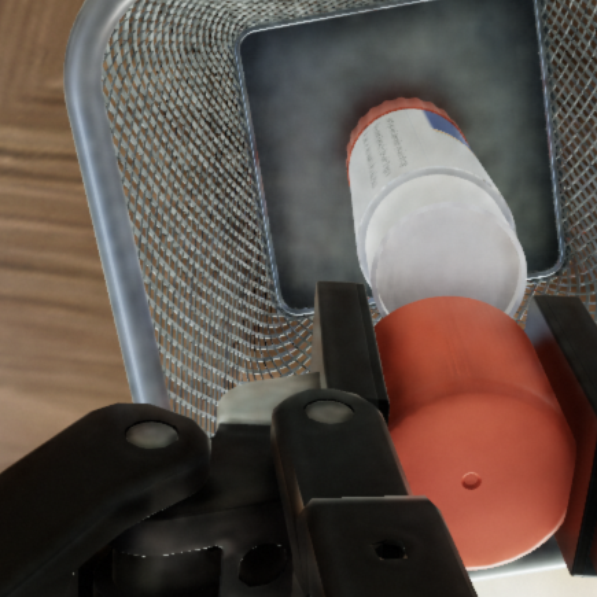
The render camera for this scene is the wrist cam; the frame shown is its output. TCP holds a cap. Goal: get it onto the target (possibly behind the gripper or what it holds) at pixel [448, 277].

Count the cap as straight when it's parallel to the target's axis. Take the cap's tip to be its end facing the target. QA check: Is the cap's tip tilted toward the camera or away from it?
The tip is tilted 6° toward the camera.
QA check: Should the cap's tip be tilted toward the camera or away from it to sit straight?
The tip should be tilted 6° away from the camera.
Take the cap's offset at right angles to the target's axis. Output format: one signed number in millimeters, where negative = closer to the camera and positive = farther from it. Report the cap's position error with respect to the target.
10.3
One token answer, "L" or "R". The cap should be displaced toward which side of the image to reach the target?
R
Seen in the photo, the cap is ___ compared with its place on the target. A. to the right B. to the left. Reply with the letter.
B
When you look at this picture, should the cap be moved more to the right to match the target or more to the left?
right
